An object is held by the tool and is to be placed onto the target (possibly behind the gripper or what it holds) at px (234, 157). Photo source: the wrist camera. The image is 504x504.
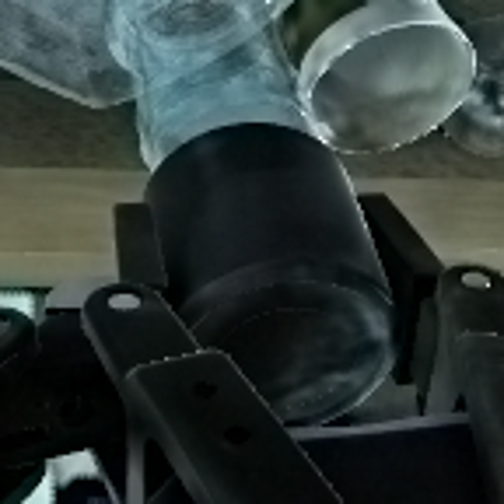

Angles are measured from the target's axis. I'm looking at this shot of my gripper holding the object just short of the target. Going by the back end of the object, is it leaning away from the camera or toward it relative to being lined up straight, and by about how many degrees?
Toward the camera, 19°
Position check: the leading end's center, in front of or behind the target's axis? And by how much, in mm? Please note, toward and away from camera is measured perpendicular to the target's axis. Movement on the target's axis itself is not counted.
behind, 3.1 mm
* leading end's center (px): (246, 209)
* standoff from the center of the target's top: 11.2 mm
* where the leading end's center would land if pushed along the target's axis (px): (234, 166)
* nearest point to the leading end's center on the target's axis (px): (246, 200)
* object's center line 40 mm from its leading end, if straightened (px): (294, 391)
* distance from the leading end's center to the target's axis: 3.2 mm
